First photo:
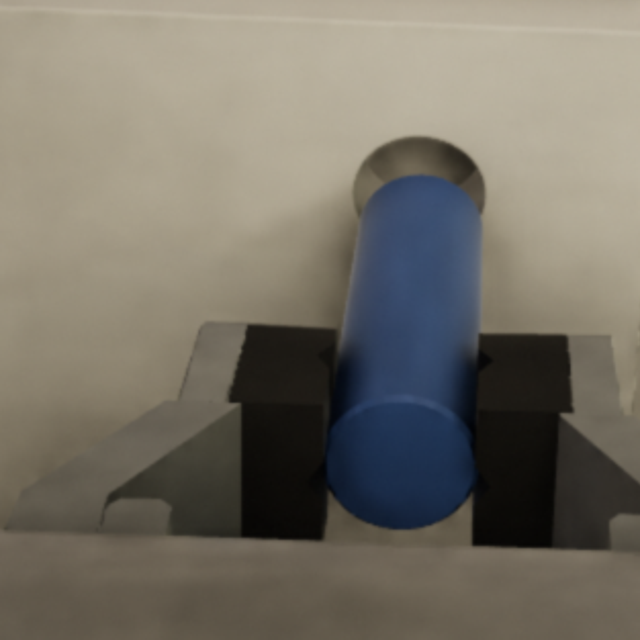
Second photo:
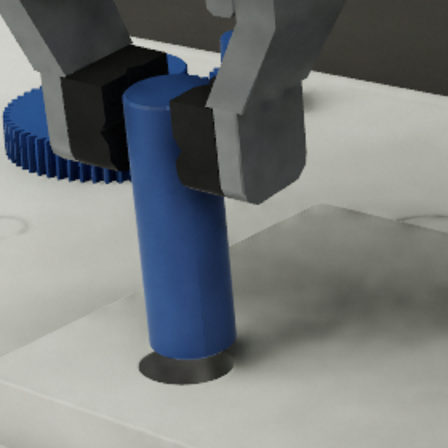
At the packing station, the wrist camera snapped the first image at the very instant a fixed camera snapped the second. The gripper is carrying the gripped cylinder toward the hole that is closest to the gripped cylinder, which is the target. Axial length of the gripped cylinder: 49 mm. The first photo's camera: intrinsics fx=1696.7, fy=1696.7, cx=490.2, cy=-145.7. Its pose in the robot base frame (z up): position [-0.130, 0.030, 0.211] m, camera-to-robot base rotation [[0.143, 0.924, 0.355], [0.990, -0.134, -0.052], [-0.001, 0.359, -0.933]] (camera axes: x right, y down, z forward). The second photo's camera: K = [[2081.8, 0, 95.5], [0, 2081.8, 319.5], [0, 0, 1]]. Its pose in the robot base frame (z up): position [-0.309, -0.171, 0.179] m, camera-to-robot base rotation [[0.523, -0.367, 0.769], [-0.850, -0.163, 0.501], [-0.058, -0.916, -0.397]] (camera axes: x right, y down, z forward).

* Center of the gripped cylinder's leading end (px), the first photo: x=421, y=229
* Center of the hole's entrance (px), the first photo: x=419, y=195
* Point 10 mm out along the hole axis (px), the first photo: x=415, y=239
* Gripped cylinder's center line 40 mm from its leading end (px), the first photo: x=405, y=413
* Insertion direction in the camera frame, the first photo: [0.00, -0.36, 0.93]
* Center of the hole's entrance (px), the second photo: x=186, y=363
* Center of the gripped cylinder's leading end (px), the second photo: x=193, y=339
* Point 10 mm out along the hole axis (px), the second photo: x=183, y=313
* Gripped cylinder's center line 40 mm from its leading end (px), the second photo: x=172, y=137
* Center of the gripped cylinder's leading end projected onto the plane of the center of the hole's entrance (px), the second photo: x=193, y=357
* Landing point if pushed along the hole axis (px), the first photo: x=422, y=214
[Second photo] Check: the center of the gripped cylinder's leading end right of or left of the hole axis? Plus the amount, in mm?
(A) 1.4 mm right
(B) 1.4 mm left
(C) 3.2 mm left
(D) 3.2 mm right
A
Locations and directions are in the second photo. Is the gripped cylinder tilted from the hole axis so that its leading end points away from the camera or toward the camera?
Away
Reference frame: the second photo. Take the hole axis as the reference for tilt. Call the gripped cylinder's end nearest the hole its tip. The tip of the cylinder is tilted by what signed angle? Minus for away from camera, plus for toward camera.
-4°
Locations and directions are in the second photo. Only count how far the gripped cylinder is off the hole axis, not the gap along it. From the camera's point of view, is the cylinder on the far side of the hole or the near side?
The far side
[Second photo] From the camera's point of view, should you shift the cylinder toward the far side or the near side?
The near side
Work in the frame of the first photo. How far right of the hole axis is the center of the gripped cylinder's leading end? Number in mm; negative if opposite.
0.6
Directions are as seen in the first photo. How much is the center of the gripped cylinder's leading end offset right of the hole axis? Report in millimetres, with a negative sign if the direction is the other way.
0.6
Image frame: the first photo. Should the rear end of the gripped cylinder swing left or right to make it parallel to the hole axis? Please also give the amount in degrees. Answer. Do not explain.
Right, 1 degree
